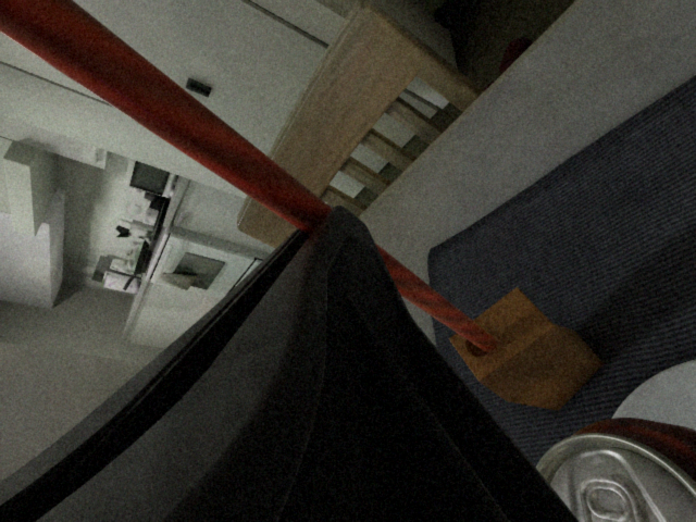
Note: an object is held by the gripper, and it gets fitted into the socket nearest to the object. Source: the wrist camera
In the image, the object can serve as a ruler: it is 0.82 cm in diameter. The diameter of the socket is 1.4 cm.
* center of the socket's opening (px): x=479, y=343
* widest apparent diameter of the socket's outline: 27 px
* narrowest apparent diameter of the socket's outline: 26 px
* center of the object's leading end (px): x=488, y=343
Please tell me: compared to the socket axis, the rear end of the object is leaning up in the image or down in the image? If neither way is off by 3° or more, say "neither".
down
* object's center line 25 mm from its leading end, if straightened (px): x=472, y=328
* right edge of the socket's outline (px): x=492, y=341
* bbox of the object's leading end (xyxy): [480, 335, 497, 352]
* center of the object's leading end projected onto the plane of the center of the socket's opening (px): x=490, y=345
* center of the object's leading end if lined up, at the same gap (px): x=477, y=342
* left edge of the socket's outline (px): x=465, y=346
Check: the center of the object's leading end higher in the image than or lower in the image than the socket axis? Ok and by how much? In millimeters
2.1 mm lower
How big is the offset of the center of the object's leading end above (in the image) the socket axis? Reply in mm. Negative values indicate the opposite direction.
-2.1
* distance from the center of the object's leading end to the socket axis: 5.9 mm
